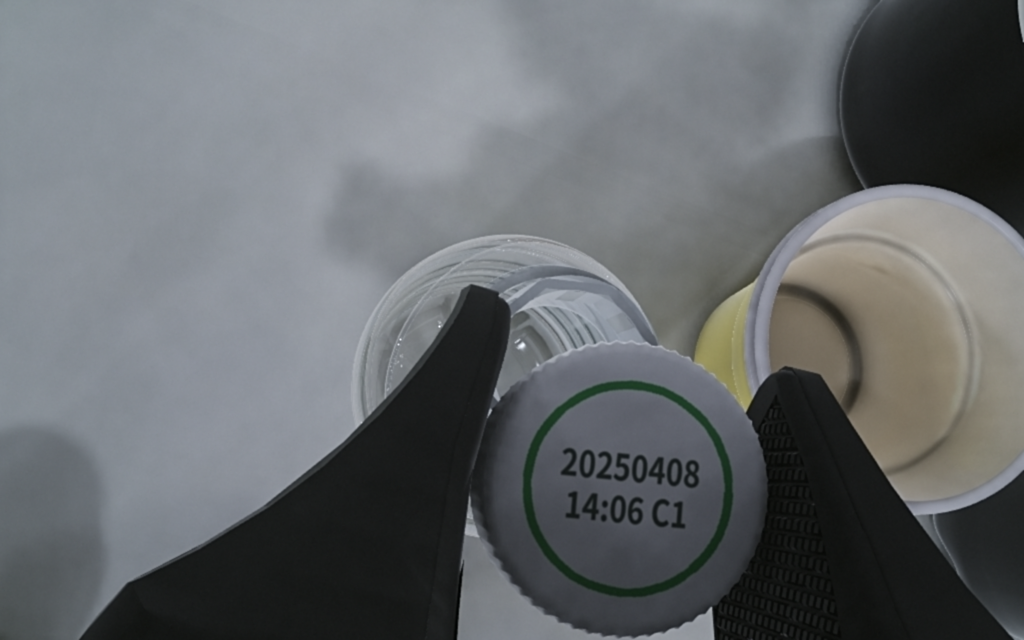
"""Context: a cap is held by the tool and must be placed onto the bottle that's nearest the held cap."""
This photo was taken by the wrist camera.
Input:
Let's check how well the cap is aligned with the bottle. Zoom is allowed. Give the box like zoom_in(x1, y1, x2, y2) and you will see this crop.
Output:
zoom_in(290, 80, 850, 640)
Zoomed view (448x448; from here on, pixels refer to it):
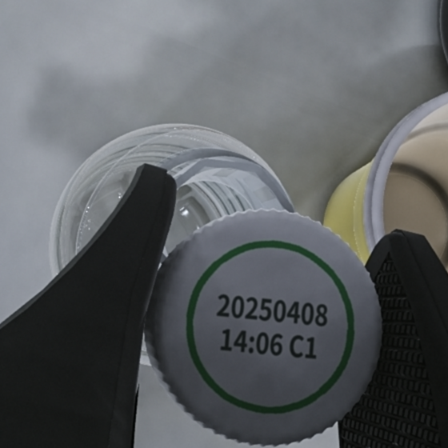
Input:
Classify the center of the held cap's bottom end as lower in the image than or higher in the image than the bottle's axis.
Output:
lower
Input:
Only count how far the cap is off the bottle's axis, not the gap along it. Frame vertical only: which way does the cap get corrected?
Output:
Toward the top
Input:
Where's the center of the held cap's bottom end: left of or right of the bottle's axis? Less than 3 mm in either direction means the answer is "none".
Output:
none
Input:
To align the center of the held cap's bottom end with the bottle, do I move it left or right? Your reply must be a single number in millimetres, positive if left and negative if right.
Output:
0
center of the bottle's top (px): x=225, y=230
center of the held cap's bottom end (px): x=250, y=323
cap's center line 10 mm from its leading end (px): x=264, y=325
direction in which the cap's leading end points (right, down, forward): [-0.11, 0.12, 0.99]
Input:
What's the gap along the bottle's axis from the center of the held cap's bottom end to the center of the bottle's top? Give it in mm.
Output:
Can't tell exactly when looking along the axis: roughly 17 to 33 mm. A side view would settle it.
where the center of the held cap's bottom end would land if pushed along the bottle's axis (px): x=224, y=317
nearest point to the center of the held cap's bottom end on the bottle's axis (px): x=251, y=223
